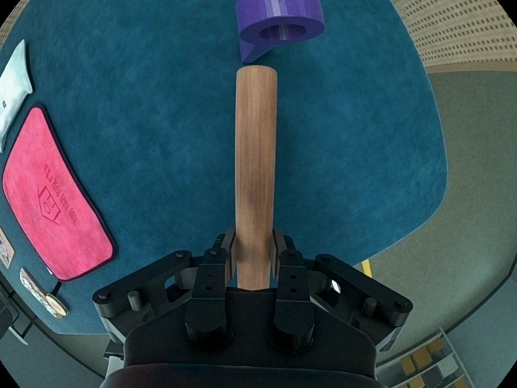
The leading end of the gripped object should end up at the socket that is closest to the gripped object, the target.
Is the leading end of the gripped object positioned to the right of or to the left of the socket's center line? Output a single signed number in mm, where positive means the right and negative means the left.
-19
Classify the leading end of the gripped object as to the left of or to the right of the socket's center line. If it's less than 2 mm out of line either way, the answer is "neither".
left
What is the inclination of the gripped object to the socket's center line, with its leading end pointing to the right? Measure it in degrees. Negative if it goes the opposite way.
8
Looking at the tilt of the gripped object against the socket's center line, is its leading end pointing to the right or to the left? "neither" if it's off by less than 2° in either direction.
right
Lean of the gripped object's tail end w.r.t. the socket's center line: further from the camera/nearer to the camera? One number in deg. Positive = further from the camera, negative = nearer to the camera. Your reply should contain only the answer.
-7
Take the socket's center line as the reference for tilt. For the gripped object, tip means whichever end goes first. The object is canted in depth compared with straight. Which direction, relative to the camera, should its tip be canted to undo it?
Toward the camera
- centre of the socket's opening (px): (282, 32)
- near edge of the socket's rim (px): (283, 24)
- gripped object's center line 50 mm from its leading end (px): (255, 148)
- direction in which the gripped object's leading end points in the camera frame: [0.02, -0.96, -0.27]
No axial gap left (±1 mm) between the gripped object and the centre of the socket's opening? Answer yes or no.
no
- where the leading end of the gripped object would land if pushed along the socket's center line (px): (252, 36)
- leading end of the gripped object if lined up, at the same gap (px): (287, 66)
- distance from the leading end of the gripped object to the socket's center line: 19 mm
